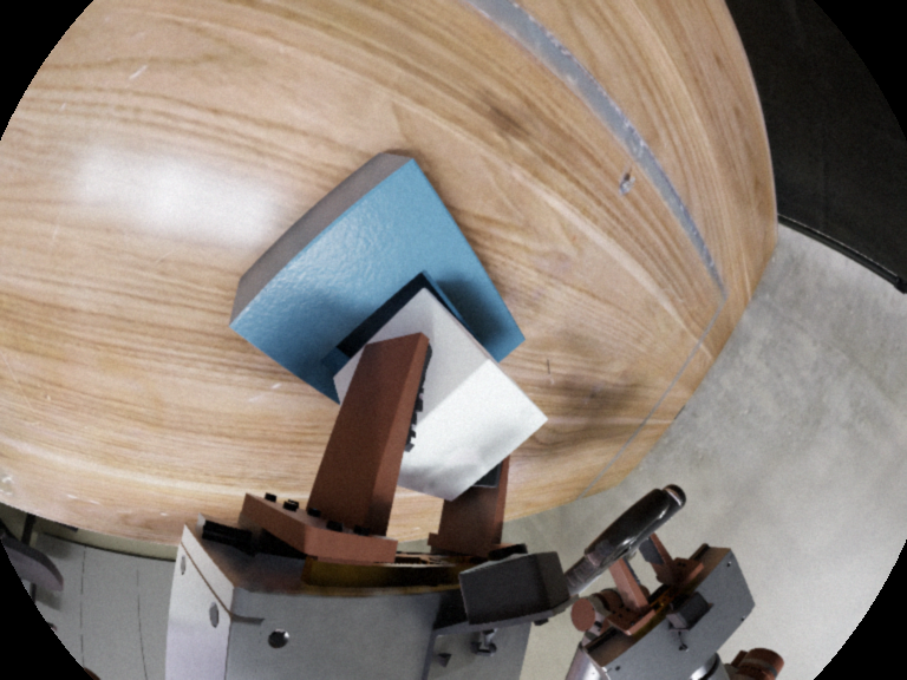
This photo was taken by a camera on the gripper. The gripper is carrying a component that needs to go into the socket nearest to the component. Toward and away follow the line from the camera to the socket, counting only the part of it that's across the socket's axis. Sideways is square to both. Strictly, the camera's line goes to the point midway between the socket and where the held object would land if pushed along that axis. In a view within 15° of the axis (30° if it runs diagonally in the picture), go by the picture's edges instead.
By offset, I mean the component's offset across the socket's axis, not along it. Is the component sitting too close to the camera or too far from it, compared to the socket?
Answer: Too far
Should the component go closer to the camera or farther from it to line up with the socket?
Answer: Closer
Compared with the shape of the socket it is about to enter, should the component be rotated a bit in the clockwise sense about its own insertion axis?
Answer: Yes
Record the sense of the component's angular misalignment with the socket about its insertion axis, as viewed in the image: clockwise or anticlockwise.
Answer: anticlockwise
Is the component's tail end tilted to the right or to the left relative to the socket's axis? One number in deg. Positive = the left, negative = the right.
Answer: 0
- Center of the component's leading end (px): (414, 363)
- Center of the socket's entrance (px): (408, 352)
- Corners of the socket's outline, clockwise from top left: (319, 361), (424, 268), (483, 345), (397, 417)
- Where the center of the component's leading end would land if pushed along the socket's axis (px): (412, 358)
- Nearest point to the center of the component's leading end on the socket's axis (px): (410, 357)
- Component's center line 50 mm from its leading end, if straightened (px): (467, 444)
